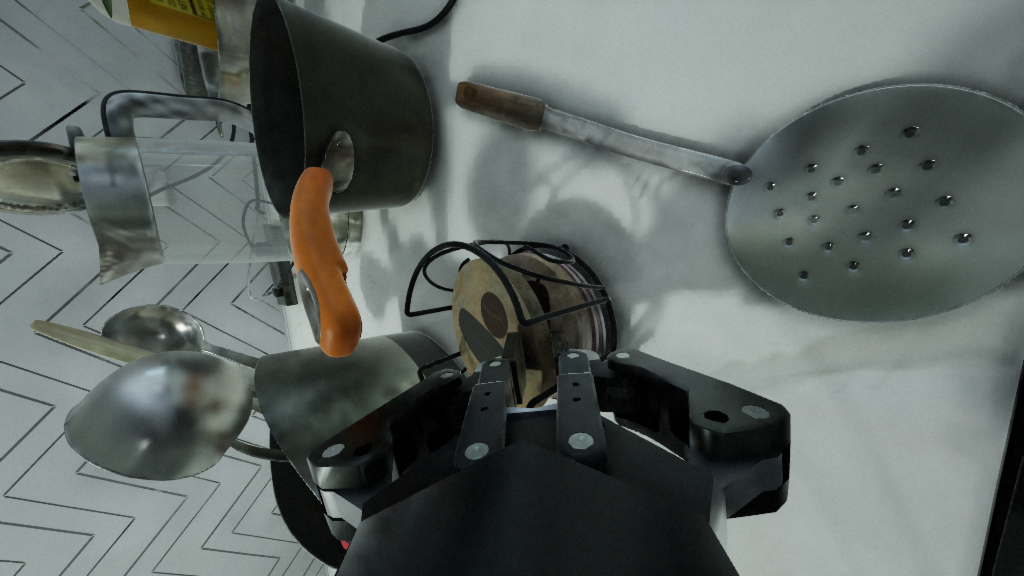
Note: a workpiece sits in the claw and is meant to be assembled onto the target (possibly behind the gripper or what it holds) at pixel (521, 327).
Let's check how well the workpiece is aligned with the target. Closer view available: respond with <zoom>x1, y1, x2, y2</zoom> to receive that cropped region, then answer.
<zoom>360, 150, 670, 460</zoom>
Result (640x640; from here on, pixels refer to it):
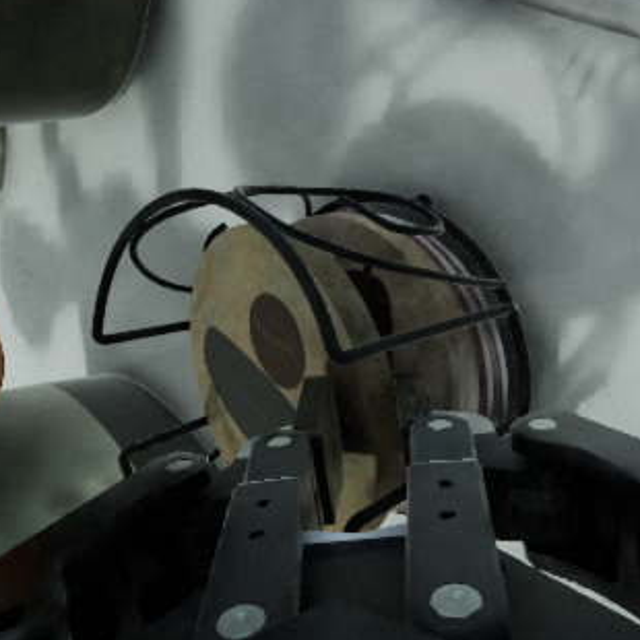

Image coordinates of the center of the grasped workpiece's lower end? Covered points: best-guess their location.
(292, 382)

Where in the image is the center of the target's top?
(333, 366)

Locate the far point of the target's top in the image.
(248, 395)

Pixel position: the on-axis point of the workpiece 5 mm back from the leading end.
(278, 386)

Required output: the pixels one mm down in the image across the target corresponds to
3.1

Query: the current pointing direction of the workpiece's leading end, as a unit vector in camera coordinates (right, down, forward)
[0.81, -0.20, 0.56]

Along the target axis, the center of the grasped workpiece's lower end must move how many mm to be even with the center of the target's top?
18.0 mm

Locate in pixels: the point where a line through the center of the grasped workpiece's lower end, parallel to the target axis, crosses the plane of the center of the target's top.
(333, 368)

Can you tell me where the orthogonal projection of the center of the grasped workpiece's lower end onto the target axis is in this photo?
(292, 380)

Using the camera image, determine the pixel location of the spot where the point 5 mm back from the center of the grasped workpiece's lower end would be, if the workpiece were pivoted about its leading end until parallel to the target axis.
(280, 386)

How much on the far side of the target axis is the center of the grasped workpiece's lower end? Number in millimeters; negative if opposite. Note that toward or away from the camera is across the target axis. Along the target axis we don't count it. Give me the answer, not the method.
0.2

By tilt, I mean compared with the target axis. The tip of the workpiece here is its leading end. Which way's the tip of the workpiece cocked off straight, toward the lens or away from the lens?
Toward

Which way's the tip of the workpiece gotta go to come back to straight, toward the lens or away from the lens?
Away
